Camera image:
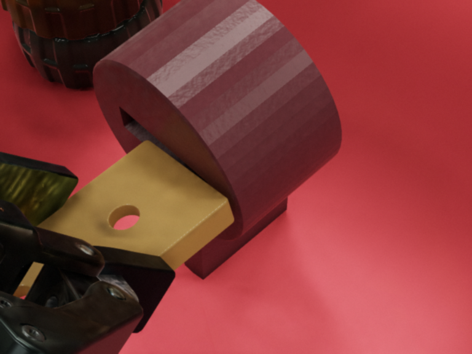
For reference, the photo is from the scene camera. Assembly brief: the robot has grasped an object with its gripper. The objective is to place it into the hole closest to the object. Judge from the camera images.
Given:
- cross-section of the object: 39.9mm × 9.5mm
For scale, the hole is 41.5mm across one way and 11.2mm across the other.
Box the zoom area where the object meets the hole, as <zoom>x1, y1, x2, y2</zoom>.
<zoom>80, 20, 370, 310</zoom>
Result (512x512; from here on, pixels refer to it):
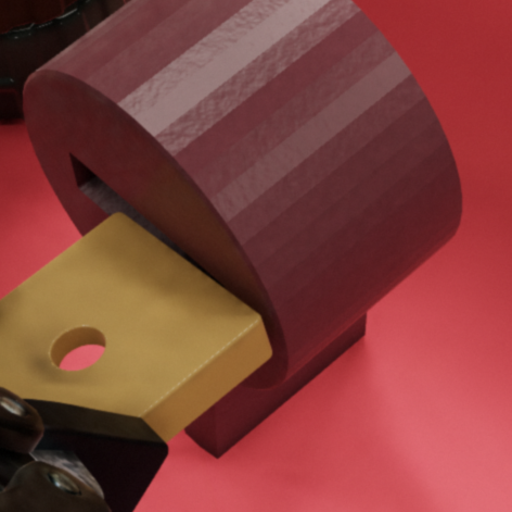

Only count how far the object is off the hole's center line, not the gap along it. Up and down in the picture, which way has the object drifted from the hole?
Down

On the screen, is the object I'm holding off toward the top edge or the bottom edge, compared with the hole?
bottom

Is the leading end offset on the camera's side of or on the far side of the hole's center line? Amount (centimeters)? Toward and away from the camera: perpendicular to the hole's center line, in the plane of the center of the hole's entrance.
1.0 cm to the camera's side

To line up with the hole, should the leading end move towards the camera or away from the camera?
Away

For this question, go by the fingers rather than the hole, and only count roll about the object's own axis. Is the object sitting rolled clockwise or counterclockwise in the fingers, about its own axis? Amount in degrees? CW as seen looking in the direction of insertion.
10° counterclockwise

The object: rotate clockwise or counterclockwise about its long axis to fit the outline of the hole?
Clockwise

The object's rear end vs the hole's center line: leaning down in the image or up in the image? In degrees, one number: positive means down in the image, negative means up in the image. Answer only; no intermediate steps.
-1

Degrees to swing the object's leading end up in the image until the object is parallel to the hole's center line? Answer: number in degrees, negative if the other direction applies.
1

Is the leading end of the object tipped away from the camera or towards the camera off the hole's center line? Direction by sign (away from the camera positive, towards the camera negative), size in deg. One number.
0
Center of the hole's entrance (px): (149, 236)
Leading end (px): (195, 279)
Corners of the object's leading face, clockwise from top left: (118, 208), (264, 316), (276, 354), (132, 245)
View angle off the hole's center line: 72°
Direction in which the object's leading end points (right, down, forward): [0.74, -0.59, 0.33]
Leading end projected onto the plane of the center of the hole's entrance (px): (202, 274)
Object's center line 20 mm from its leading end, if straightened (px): (107, 351)
